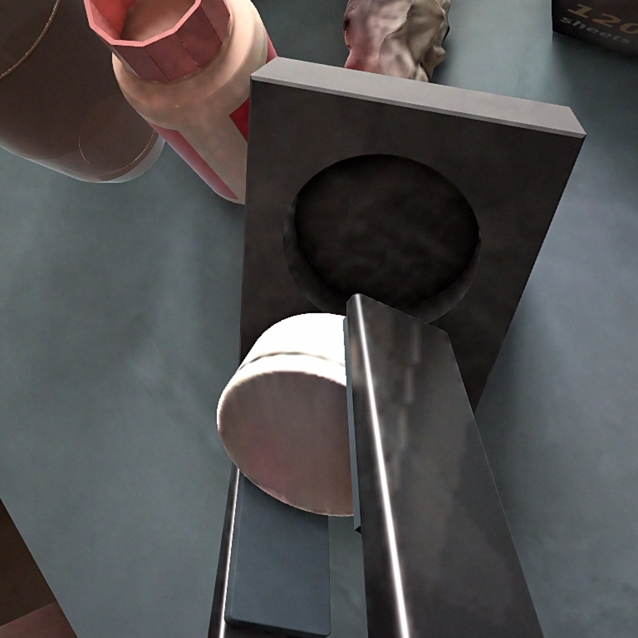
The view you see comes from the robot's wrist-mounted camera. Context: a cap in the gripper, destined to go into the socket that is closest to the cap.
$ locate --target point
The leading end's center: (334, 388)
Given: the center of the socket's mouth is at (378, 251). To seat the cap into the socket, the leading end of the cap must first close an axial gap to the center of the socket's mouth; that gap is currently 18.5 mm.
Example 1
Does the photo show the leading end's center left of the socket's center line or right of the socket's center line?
Left
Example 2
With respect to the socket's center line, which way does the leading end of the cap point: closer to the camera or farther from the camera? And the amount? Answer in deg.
0.7° farther
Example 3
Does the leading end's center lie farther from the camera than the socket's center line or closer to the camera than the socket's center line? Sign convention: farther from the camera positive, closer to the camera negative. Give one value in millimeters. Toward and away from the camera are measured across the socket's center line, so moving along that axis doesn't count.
+26.2
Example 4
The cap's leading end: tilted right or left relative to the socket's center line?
Right
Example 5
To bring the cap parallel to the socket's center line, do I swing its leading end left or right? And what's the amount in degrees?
5.2° left
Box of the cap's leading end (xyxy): [250, 310, 426, 454]
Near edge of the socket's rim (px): (403, 156)
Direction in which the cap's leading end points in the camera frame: [0.29, -0.53, 0.80]
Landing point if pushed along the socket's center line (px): (348, 339)
